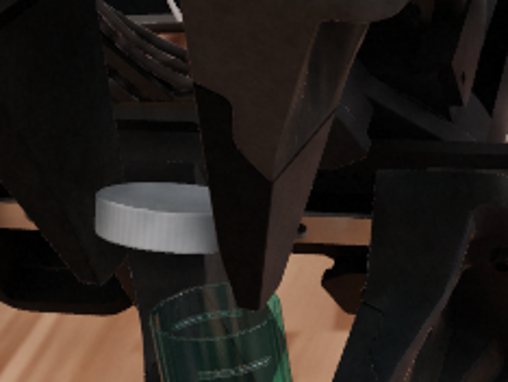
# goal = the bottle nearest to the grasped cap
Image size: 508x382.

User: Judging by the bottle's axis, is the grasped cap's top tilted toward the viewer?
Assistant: No
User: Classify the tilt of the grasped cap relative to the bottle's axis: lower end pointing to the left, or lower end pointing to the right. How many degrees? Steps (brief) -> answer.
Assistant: Lower end at (175, 235)
10 mm back along its center line: (177, 177)
If it were straight, that would be at (165, 180)
The difference has a component of 12.3 px to the right
At about 6.12 px/mm, that's 12.3 / 6.12 = 2.0 mm
Its top leans asin(2.0 / 10) = 12° that way, so its lower end points to the left
Final answer: Left, 12 degrees
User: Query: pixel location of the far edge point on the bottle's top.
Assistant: (209, 282)
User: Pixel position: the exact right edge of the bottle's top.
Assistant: (280, 299)
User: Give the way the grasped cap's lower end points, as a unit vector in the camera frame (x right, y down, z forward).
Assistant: [-0.11, 0.94, 0.32]
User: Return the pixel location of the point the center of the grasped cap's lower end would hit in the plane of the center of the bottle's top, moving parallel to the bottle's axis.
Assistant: (188, 310)
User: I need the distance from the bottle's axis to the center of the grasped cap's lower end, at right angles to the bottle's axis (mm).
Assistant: 4.5 mm
